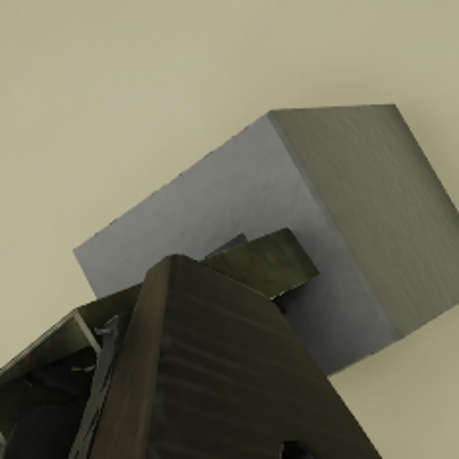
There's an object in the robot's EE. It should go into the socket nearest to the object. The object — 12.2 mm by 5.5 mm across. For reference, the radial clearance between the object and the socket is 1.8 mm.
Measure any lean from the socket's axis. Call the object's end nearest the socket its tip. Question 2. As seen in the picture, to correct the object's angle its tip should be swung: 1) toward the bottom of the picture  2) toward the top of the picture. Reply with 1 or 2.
1
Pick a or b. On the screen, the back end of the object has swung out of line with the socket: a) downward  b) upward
a
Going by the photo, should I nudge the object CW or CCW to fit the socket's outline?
Nudge it 4.3° CW.
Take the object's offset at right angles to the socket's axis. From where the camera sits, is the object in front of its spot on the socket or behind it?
in front
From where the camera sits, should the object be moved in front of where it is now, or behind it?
behind
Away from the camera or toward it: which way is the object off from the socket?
toward
